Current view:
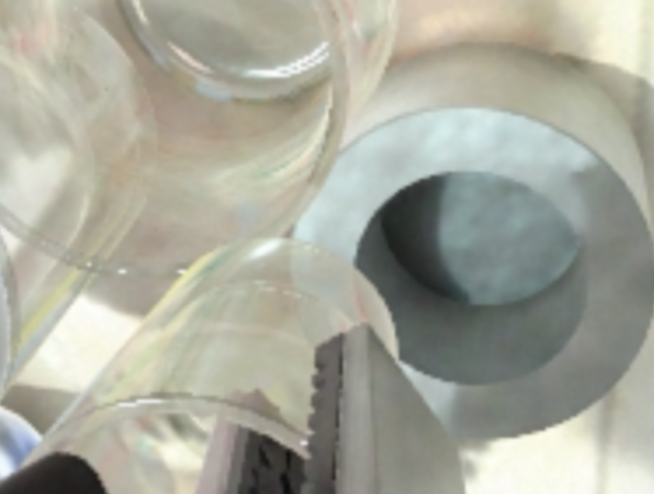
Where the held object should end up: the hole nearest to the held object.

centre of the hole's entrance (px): [470, 280]
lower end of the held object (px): [280, 340]
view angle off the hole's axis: 27°
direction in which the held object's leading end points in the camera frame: [0.07, -0.30, 0.95]
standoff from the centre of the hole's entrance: 39.2 mm
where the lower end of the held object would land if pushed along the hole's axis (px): [325, 239]
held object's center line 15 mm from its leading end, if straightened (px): [258, 390]
